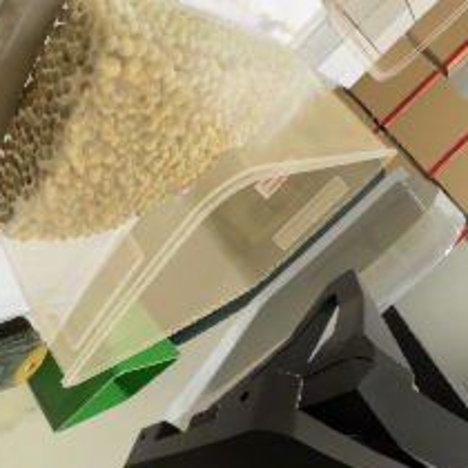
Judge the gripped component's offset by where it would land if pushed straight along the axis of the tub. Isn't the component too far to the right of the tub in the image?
Yes

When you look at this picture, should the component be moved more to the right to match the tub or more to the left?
left

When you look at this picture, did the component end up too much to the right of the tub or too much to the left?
right

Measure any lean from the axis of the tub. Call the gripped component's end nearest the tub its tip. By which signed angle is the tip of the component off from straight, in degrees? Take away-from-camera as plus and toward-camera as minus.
-9°

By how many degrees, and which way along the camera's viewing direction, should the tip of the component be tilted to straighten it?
9° away from the camera

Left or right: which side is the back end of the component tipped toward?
Right

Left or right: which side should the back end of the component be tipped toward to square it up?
Left
